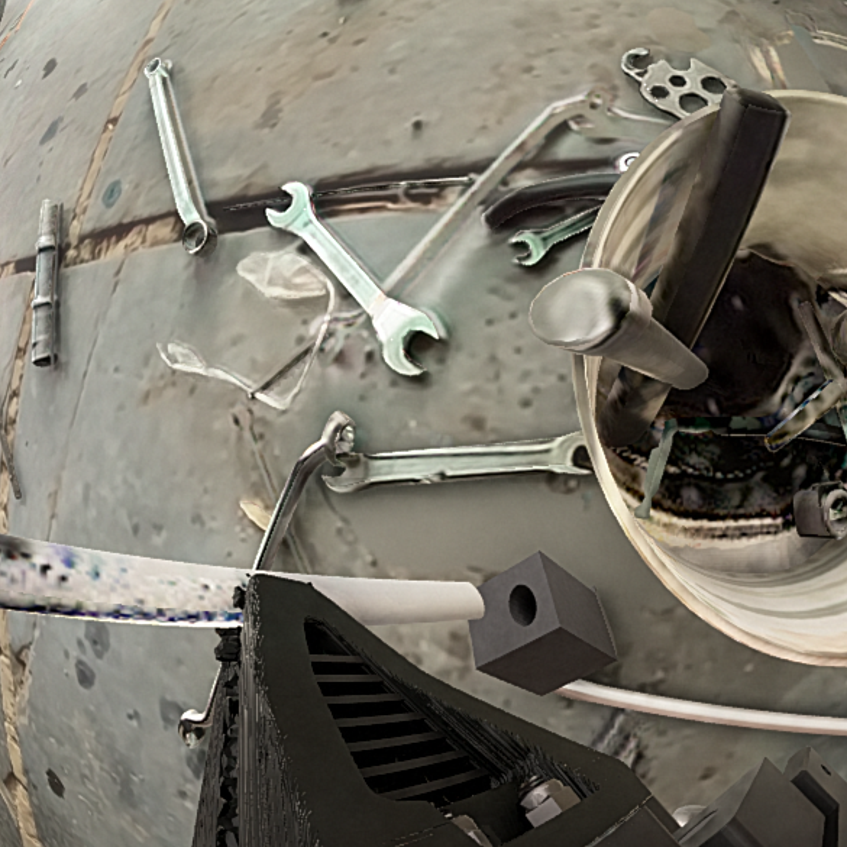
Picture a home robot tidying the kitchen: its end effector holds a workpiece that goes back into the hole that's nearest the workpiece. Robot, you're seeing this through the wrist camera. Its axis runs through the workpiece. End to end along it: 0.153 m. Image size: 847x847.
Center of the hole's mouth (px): (522, 604)
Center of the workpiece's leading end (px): (474, 600)
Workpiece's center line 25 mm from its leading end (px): (426, 601)
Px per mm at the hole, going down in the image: 2.9
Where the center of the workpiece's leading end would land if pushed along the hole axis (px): (510, 620)
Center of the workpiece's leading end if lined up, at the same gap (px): (487, 583)

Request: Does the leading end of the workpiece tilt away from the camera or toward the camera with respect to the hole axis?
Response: Away

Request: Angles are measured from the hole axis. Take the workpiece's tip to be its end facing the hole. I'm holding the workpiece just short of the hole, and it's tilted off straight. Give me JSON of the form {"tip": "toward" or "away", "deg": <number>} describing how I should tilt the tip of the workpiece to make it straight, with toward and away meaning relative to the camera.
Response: {"tip": "toward", "deg": 17}

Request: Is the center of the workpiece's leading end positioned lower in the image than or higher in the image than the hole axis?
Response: Lower

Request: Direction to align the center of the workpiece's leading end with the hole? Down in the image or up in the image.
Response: Up

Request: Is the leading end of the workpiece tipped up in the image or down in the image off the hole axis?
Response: Up

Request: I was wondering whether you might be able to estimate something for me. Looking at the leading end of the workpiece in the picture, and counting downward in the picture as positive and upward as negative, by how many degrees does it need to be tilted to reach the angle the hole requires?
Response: +16°
